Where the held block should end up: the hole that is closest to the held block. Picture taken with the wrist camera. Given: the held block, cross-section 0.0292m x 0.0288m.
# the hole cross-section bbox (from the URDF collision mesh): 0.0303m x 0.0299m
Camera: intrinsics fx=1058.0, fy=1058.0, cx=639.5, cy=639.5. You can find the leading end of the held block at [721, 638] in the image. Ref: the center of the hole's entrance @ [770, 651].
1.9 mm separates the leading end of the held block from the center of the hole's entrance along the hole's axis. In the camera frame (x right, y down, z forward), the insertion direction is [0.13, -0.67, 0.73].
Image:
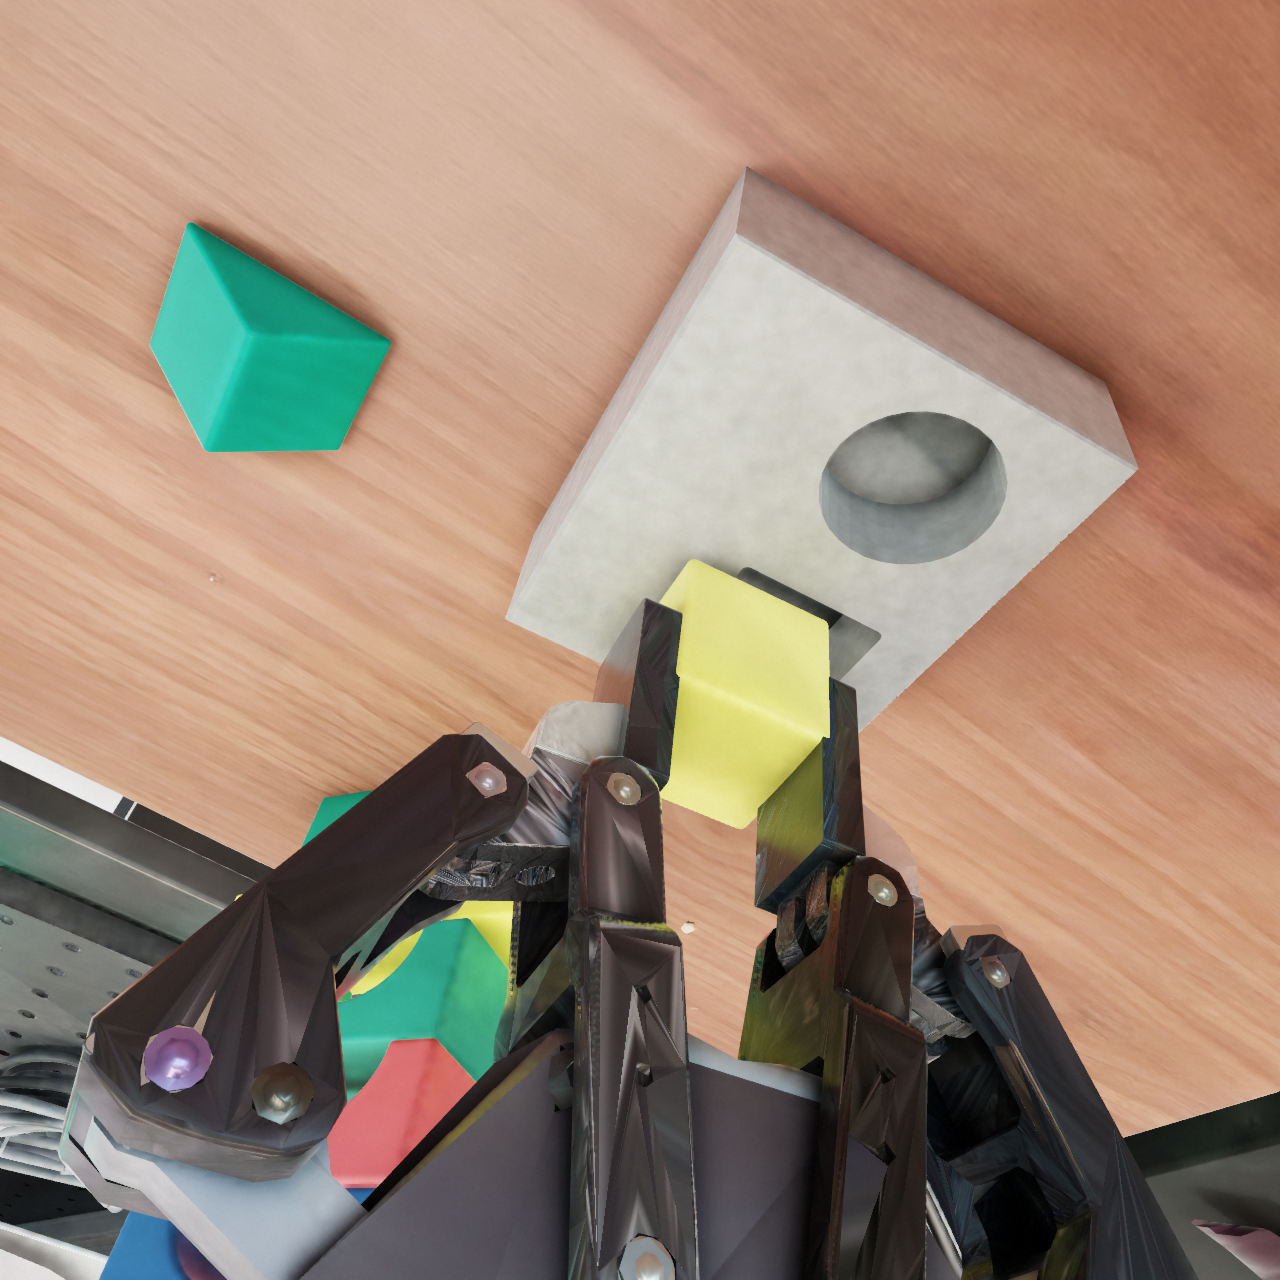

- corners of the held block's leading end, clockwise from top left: [691, 553], [830, 620], [748, 713], [619, 655]
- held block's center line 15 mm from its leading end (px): [716, 696]
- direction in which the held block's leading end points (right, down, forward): [0.12, -0.68, 0.73]
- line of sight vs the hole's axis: 43°
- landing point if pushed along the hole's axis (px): [722, 631]
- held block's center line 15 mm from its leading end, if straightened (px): [715, 695]
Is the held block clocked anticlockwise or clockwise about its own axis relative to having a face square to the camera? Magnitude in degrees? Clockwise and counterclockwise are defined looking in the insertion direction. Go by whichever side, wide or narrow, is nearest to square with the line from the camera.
26° clockwise
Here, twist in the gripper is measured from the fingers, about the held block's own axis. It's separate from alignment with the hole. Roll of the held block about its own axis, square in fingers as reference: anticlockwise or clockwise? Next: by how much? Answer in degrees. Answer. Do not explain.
1° clockwise
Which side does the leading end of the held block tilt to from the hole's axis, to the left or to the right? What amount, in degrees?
1° left
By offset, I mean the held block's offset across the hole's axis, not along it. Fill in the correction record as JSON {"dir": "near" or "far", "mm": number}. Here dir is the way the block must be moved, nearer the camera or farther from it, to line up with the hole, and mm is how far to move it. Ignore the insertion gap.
{"dir": "far", "mm": 4.0}
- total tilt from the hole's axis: 1°
